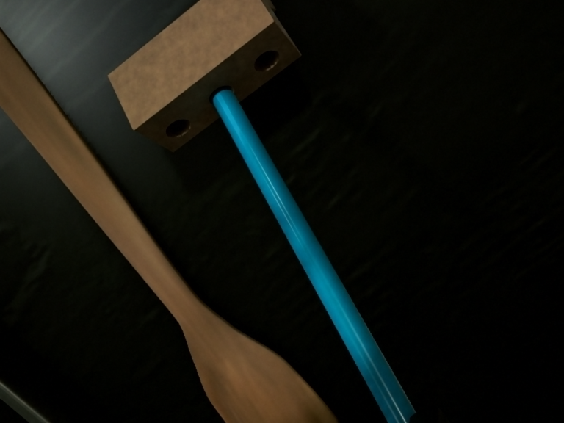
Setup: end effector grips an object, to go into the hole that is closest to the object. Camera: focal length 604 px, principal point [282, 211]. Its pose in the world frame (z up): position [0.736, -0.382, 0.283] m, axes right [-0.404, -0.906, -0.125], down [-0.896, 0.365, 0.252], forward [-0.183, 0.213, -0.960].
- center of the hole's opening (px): [221, 95]
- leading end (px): [222, 96]
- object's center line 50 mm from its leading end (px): [292, 221]
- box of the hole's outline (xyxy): [209, 85, 234, 105]
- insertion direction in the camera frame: [-0.45, -0.80, 0.40]
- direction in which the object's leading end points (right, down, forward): [-0.45, -0.80, 0.40]
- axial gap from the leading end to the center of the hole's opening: 2.1 mm
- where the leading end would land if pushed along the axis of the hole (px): [219, 91]
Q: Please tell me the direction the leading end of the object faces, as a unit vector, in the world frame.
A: [0.83, 0.20, -0.53]
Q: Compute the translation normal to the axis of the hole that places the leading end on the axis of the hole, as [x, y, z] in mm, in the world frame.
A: [-1.5, 0.4, -2.2]
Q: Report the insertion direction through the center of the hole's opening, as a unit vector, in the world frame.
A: [0.82, 0.20, -0.53]
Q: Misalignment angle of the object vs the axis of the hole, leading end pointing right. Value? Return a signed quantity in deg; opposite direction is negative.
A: 0
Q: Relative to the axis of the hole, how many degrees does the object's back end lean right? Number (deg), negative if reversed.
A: 0
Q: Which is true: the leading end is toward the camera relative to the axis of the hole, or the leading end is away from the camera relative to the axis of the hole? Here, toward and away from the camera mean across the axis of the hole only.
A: toward
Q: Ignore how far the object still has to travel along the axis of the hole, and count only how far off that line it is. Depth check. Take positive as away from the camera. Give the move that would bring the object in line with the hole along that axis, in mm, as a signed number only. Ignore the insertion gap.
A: +2.7
